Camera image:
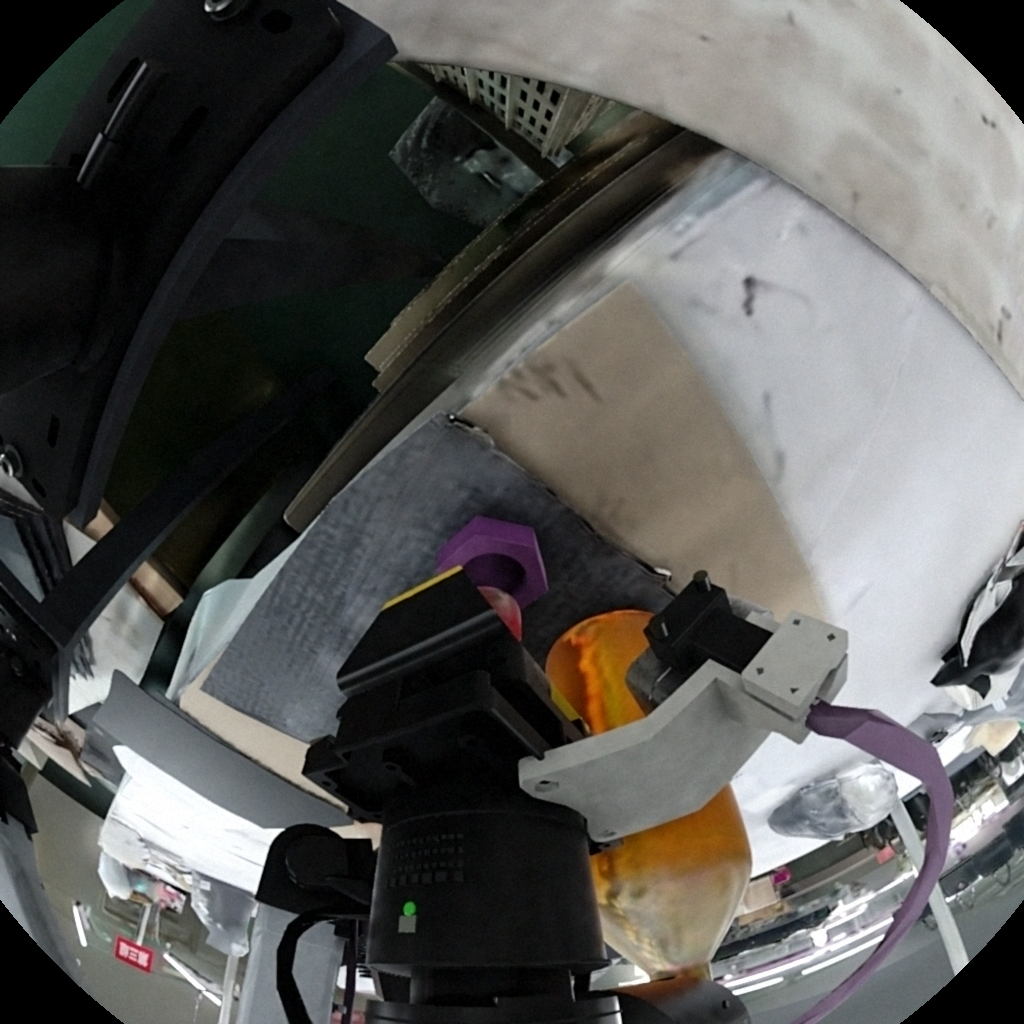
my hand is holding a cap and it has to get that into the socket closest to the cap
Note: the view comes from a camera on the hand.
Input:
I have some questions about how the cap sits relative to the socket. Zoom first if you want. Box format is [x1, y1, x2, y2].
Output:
[420, 490, 570, 640]
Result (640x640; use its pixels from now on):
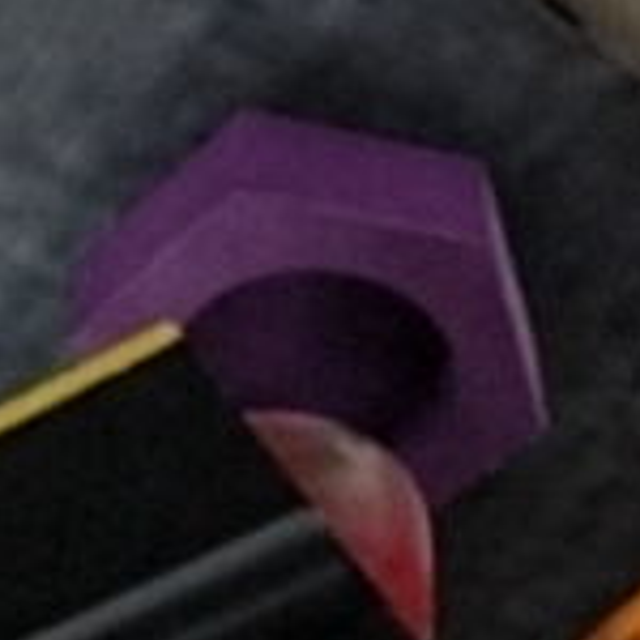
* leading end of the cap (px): [275, 529]
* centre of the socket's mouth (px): [311, 387]
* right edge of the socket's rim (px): [457, 389]
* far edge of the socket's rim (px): [308, 494]
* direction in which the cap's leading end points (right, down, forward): [-0.03, -0.42, 0.91]
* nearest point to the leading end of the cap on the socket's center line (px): [310, 534]
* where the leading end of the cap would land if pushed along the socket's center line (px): [279, 382]
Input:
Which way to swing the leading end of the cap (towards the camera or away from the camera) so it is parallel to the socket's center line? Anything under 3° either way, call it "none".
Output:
towards
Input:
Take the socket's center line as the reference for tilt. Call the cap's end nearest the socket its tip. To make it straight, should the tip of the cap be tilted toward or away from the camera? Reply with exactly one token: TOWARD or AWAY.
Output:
TOWARD
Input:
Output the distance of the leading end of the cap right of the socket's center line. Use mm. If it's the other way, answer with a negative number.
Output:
-3.7
